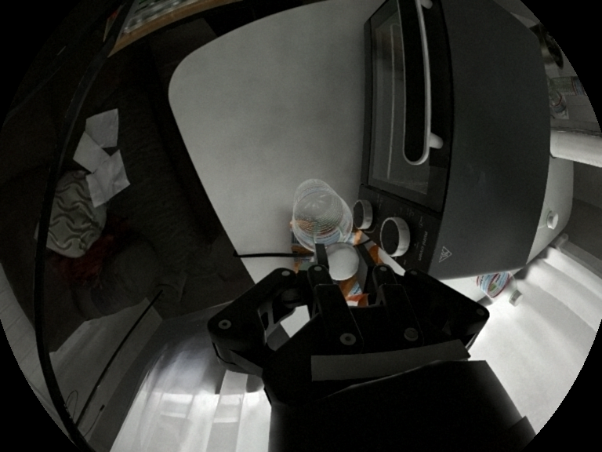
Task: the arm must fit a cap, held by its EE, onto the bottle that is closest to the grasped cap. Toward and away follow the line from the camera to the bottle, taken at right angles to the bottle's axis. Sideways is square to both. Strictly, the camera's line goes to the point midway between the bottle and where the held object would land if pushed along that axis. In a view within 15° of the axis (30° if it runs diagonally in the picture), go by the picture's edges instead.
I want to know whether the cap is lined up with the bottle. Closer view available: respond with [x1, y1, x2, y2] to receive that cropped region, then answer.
[270, 190, 370, 290]
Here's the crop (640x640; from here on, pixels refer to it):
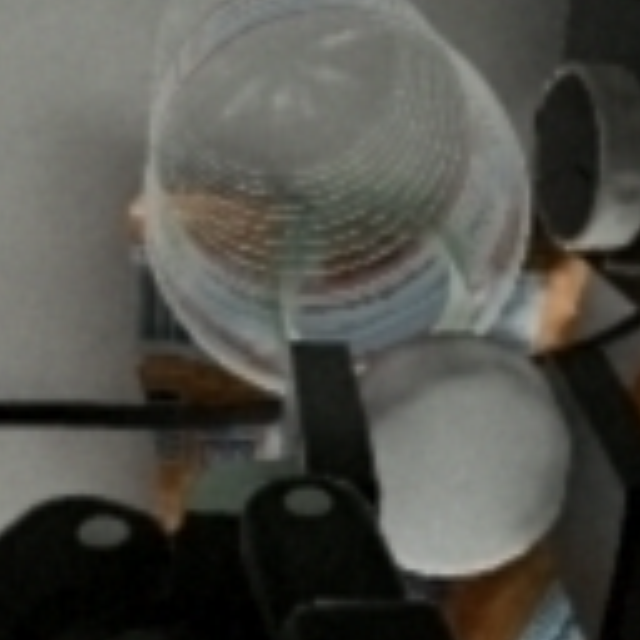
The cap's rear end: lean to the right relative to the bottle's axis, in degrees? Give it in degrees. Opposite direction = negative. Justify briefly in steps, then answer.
Leading end at (445, 434)
10 mm back along its center line: (459, 476)
If it were straight, that would be at (461, 475)
The difference has a component of 2.0 px to the left
At about 8.86 px/mm, that's 2.0 / 8.86 = 0.2 mm
Its rear end leans asin(0.2 / 10) = 1° that way, so its leading end points to the right
Final answer: -1
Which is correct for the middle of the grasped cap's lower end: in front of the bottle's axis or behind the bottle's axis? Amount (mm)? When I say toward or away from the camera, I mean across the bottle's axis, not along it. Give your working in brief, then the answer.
Leading end at (445, 434), bottle at (369, 293)
Gap along the axis ≈ 28.6 mm
Pushed straight on, it lands at (408, 339)
Its miss has a component of 57.3 px away from the viewer
Scale that way ≈ 6.66 px/mm
Offset = 57.3 / 6.66 = 8.6 mm
Final answer: 8.6 mm behind
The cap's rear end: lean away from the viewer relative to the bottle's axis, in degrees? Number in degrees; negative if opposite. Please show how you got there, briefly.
If it were straight, the cap would be seen about 30° from end-on
It's seen about 30° from end-on
Its rear end leans 30 - 30 = 0°
Final answer: 0
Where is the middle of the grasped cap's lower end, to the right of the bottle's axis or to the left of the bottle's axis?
Right
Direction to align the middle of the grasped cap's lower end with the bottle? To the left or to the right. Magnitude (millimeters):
2.8 mm left
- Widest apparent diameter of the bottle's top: 206 px
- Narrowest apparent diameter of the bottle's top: 185 px
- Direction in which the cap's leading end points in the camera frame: [0.00, -0.34, 0.94]
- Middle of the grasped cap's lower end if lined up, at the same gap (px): (401, 383)
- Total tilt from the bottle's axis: 1 degree
